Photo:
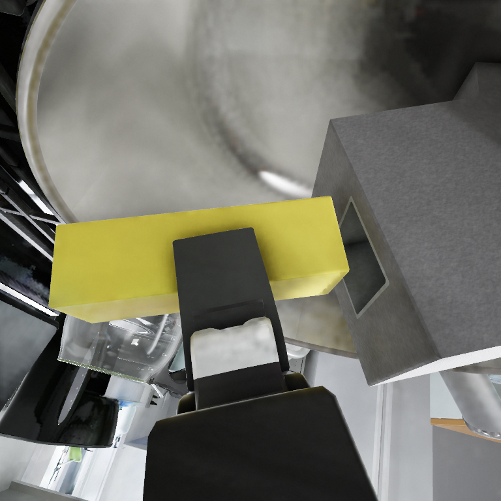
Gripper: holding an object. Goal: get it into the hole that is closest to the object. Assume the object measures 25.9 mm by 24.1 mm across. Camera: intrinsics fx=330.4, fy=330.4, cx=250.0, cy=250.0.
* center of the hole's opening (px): [354, 261]
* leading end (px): [330, 248]
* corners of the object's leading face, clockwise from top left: [331, 194], [350, 271], [328, 294], [314, 231]
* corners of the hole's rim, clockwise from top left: [351, 200], [386, 281], [357, 315], [331, 247]
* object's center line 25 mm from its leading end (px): [252, 257]
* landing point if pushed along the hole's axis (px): [357, 243]
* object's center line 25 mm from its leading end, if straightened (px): [253, 262]
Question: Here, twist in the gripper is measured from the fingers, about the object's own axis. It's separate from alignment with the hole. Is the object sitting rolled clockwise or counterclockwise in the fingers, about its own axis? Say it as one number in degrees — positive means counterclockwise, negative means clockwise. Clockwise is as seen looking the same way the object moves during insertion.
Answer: -7
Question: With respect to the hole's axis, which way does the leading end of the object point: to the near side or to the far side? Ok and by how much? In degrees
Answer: 1 degree to the near side
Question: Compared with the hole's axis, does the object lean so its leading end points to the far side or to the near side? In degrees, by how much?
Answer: 1 degree to the near side
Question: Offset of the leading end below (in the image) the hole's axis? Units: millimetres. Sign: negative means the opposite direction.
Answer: -6
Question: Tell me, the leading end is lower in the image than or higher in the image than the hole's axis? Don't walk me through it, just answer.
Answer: higher
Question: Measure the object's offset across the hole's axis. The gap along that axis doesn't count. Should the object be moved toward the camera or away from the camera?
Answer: away from the camera
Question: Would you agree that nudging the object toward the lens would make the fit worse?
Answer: Yes
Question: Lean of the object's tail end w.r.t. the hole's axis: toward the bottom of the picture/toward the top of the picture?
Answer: up
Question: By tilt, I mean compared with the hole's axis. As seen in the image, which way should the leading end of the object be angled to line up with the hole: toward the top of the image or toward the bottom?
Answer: top
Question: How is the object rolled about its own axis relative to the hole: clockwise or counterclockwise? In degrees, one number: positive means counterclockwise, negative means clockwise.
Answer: -7
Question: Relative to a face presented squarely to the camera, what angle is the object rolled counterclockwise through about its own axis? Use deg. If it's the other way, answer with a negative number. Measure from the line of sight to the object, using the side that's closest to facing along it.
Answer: 20
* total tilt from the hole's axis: 4 degrees
